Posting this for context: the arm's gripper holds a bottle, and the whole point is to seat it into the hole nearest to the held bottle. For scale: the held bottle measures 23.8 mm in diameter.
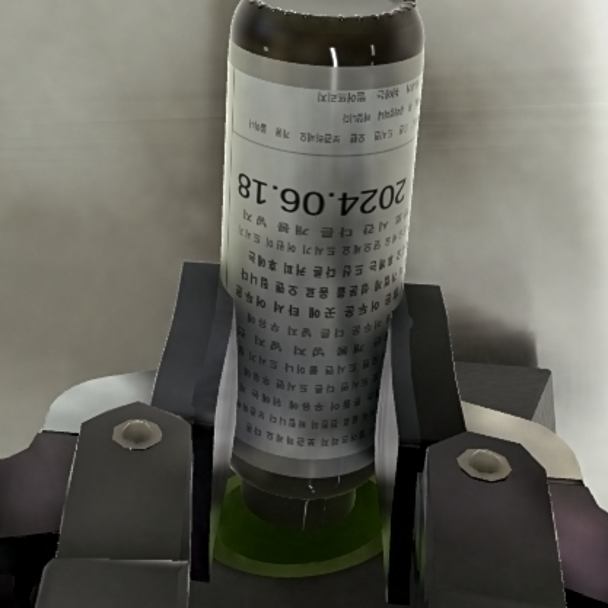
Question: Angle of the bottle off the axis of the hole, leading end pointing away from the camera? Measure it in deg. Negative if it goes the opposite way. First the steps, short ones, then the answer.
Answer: If it were straight, the bottle would be seen about 60° from end-on
It's seen about 53° from end-on
Its rear end leans 60 - 53 = 7° closer to the camera, so its leading end points farther from the camera
=> 7
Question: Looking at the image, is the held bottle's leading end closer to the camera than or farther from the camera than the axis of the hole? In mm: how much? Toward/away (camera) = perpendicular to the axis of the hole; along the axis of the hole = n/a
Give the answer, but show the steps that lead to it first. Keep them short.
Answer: Leading end at (297, 492), hole at (300, 511)
Gap along the axis ≈ 4.0 mm
Pushed straight in, it lands at (300, 517)
Its miss has a component of 6.0 px closer to the camera
Scale that way ≈ 3.89 px/mm
Offset = 6.0 / 3.89 = 1.5 mm
=> Closer, 1.5 mm
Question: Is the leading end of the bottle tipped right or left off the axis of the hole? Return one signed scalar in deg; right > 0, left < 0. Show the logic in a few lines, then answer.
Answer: Leading end at (297, 492)
50 mm back along its center line: (318, 161)
If it were straight, that would be at (256, 149)
The difference has a component of 59.6 px right
At about 7.75 px/mm, that's 59.6 / 7.75 = 7.7 mm
Its rear end leans asin(7.7 / 50) = 9° that way, so its leading end points left
=> -9
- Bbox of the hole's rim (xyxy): [213, 466, 389, 564]
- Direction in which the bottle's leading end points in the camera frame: [-0.03, 0.95, 0.32]
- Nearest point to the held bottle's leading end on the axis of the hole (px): (297, 486)
